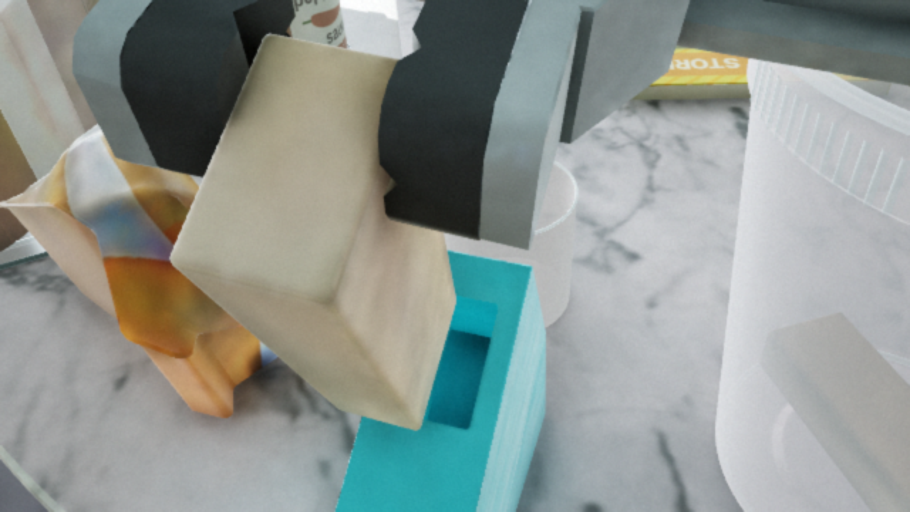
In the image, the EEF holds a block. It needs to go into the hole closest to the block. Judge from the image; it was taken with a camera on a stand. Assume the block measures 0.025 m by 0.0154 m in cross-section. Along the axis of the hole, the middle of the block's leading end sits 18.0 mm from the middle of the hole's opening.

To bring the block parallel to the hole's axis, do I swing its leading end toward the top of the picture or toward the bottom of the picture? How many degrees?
2° up

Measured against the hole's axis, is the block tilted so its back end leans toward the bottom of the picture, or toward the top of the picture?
up

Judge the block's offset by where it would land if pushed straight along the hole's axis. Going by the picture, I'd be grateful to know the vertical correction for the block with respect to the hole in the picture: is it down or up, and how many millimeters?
Up, 2.8 mm

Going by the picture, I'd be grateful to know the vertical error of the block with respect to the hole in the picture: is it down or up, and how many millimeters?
Down, 2.8 mm

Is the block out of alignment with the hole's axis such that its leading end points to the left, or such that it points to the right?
left

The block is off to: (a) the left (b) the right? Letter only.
a

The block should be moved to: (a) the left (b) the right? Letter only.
b

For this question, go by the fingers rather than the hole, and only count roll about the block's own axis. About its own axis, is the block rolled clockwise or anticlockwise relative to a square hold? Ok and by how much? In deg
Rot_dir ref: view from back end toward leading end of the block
1° clockwise
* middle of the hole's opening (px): [445, 357]
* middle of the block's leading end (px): [398, 353]
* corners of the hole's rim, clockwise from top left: [423, 288], [499, 304], [468, 430], [389, 411]
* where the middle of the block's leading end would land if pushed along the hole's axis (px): [418, 371]
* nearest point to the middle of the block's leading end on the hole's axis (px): [428, 336]
